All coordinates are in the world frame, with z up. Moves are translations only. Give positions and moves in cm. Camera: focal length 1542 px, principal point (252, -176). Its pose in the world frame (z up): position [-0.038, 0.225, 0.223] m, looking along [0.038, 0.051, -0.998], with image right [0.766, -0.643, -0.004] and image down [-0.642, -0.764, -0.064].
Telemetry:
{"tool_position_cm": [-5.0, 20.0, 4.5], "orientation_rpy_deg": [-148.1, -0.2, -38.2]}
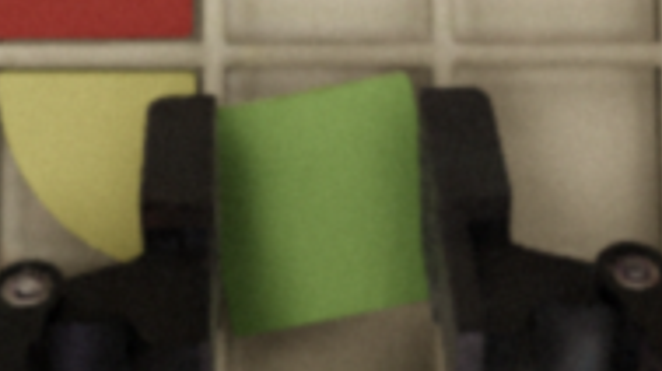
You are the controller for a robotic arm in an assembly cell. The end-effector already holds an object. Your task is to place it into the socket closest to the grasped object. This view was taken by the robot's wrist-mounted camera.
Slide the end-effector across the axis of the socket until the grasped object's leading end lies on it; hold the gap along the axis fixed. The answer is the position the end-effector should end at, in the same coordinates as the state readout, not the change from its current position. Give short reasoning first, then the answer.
Now at [-5.0, 20.0, 4.5]
Move by [0.2, 0.0, 0.0]
x: -5.0 + 0.2 = -4.8
y: 20.0 + 0.0 = 20.0
z: 4.5 + 0.0 = 4.5
Answer: [-4.8, 20.0, 4.5]
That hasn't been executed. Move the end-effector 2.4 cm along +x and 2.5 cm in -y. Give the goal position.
[-2.6, 17.5, 4.5]
